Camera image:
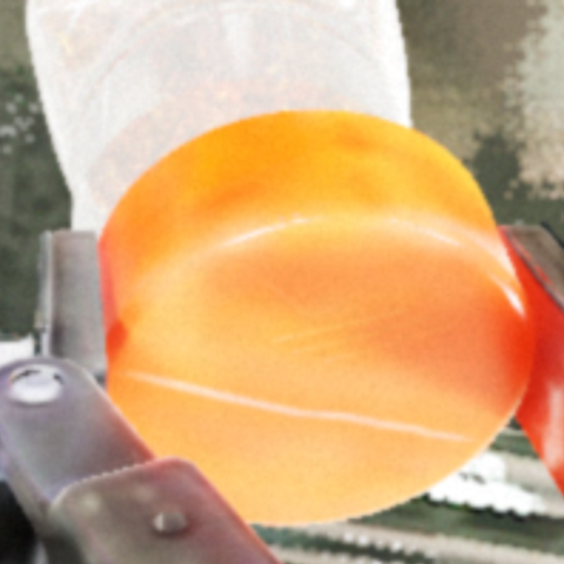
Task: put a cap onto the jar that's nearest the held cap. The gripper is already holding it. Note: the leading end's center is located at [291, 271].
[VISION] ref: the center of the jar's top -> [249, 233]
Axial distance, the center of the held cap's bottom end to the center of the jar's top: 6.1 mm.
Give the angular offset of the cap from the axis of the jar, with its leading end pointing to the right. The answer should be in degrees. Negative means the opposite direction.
-1
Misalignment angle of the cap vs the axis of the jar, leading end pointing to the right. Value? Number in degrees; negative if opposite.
-1
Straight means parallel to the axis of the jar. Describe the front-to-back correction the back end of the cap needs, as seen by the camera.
Leaning toward the camera
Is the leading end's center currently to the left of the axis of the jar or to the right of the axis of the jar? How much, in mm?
Right, 4.7 mm
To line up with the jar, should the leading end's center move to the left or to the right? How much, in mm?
Left, 4.7 mm
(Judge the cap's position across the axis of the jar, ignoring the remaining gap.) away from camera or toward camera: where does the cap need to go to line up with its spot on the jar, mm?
toward camera, 3.1 mm
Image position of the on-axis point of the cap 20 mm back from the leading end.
[315, 380]
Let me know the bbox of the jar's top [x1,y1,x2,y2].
[72, 79, 427, 366]
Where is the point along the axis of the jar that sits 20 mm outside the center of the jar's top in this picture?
[265, 328]
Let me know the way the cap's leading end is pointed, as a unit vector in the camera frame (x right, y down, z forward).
[-0.07, -0.58, 0.81]
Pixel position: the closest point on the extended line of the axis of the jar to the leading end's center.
[254, 260]
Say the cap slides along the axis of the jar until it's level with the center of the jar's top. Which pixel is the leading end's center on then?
[285, 245]
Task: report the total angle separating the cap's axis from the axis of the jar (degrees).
4 deg
